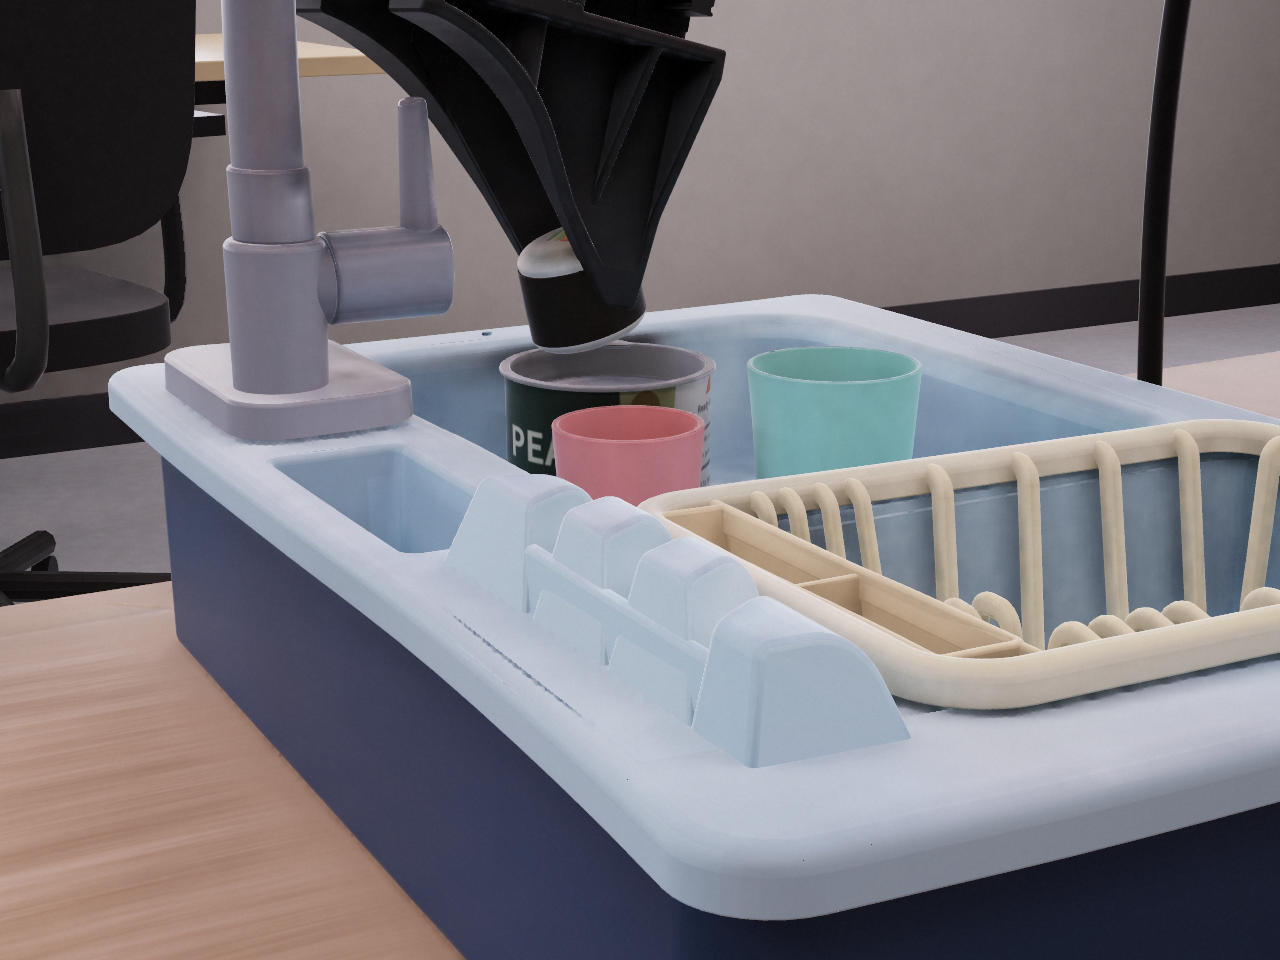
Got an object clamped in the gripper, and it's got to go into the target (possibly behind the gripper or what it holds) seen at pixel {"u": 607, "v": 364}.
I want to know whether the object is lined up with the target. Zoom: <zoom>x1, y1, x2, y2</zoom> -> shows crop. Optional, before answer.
<zoom>370, 100, 810, 540</zoom>
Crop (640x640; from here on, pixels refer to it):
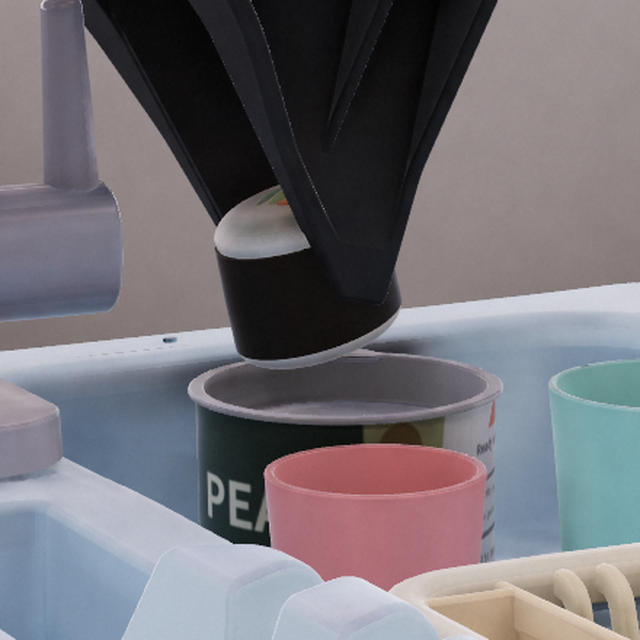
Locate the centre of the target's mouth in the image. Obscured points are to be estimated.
x=345, y=384
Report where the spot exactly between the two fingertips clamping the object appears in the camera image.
x=316, y=292
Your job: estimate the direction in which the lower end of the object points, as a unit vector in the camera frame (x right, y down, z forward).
[0.21, 0.89, 0.40]
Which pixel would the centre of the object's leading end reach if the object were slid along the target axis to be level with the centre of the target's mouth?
x=324, y=386
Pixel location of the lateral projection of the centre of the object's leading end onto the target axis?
x=345, y=343
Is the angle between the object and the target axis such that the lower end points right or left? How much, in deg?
12° right
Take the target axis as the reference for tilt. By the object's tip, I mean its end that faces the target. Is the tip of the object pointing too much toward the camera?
No
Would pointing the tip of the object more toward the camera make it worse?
No
